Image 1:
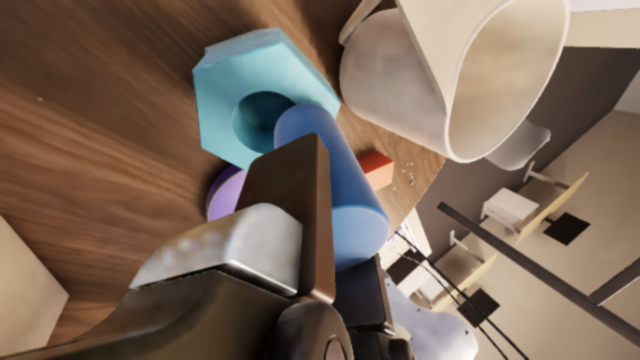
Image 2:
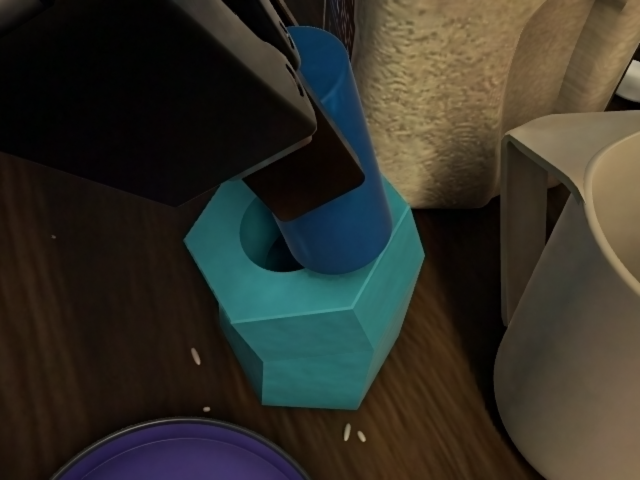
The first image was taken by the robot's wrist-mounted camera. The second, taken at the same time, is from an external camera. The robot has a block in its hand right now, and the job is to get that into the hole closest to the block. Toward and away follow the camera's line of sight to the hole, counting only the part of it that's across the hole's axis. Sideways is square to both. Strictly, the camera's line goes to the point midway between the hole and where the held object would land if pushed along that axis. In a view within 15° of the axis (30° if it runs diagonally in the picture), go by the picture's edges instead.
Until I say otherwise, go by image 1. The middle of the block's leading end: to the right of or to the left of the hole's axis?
Right
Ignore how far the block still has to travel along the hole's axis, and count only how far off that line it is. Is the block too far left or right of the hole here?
right
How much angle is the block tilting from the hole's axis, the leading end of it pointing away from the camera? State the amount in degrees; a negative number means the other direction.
+4
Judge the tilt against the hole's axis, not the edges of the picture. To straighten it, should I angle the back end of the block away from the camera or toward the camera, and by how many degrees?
Away from the camera, 4 degrees
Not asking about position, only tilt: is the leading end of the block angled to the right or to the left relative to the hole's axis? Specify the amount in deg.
1° left
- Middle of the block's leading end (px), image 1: (306, 134)
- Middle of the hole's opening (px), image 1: (269, 126)
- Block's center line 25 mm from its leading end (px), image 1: (314, 165)
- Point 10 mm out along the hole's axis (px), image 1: (269, 138)
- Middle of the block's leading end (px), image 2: (340, 230)
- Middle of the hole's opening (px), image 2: (292, 223)
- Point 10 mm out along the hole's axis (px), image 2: (281, 203)
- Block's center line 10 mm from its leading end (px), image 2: (332, 209)
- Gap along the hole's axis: 3.6 mm
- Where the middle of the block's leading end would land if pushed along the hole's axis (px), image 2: (343, 237)
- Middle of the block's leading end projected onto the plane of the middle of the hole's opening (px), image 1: (305, 130)
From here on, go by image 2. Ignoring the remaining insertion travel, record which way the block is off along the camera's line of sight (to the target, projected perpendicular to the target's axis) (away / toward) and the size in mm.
Toward, 12.6 mm
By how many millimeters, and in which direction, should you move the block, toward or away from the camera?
12.6 mm away from the camera
